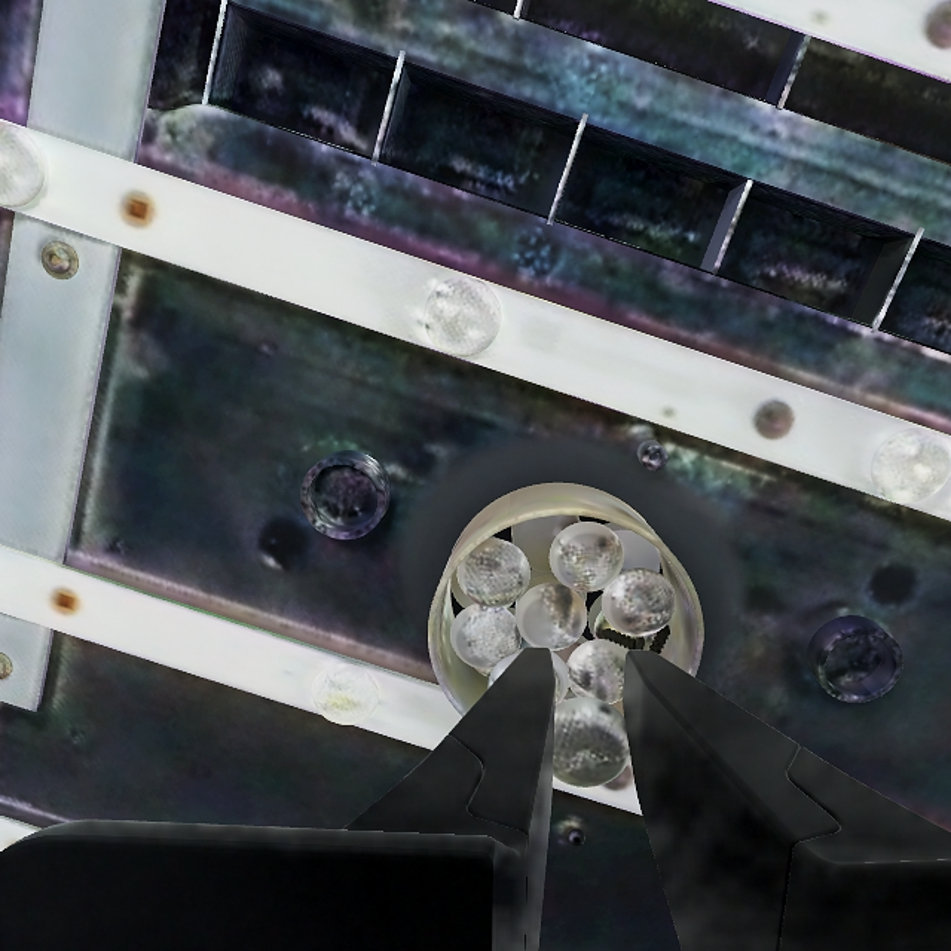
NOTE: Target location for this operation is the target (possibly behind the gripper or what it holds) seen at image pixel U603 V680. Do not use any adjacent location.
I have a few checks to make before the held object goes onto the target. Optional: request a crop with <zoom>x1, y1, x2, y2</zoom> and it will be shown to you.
<zoom>430, 520, 780, 870</zoom>
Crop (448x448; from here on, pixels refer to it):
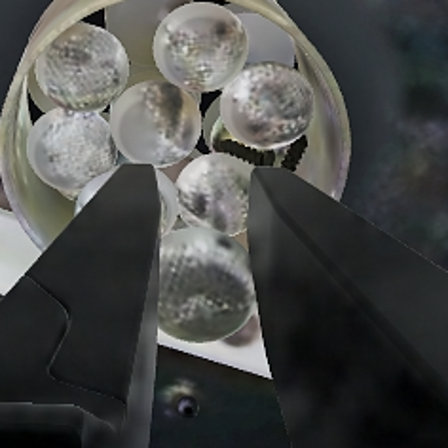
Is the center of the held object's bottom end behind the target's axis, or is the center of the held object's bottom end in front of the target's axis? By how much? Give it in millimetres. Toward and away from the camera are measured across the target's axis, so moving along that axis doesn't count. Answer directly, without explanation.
in front, 12 mm
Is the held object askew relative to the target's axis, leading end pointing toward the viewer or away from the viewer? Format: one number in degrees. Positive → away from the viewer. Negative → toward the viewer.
1.9
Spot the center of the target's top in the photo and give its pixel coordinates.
(222, 206)
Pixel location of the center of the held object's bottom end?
(197, 280)
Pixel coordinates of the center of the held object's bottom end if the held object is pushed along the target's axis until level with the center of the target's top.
(175, 150)
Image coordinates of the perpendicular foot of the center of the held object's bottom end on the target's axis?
(256, 349)
